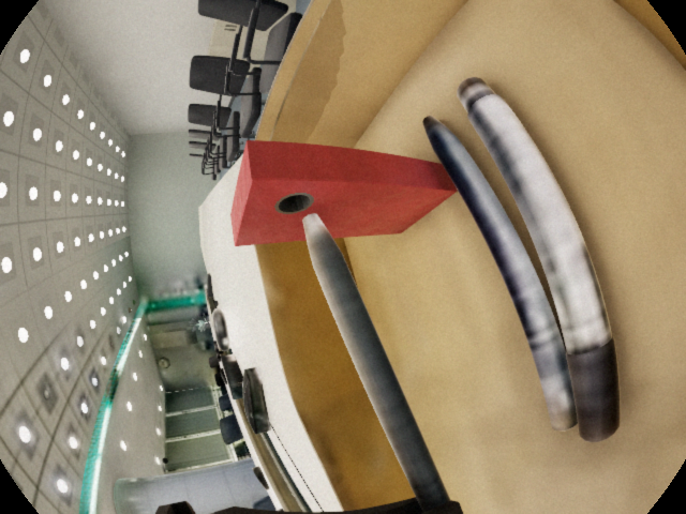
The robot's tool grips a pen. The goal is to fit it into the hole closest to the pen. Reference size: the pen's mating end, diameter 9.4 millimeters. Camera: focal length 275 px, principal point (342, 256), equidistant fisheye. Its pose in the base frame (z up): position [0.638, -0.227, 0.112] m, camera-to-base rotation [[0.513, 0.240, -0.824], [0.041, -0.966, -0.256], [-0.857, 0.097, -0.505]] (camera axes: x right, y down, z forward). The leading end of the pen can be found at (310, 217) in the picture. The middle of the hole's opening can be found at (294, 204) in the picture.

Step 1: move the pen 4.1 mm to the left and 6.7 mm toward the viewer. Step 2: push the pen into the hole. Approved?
Not yet. Swing the pen's rear end 7° to the left, pivoting on its leading end. Then make that move, and push it straight in.
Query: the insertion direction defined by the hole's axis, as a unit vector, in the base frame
[-0.59, 0.81, 0.00]
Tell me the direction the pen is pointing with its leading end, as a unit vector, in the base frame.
[-0.63, 0.77, 0.12]
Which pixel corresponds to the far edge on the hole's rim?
(296, 211)
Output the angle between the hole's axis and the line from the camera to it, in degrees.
60°
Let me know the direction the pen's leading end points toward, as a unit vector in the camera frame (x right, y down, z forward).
[-0.39, -0.88, 0.26]
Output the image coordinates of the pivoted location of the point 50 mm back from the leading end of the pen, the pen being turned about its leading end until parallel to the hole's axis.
(348, 358)
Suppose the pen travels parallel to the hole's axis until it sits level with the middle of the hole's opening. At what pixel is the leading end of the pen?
(307, 209)
